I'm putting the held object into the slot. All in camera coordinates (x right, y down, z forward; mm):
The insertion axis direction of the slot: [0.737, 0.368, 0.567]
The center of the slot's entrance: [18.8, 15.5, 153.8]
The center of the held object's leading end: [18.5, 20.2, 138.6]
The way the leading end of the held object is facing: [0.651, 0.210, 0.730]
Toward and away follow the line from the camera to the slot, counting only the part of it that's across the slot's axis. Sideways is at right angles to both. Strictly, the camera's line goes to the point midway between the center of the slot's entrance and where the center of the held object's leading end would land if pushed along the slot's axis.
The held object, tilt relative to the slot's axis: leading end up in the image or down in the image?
Up
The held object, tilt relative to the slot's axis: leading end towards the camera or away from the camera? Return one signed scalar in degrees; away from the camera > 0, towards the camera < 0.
12.2
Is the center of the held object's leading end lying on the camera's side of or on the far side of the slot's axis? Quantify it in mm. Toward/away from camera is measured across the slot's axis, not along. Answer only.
13.2 mm to the camera's side
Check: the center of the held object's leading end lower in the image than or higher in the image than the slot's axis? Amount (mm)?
5.4 mm lower
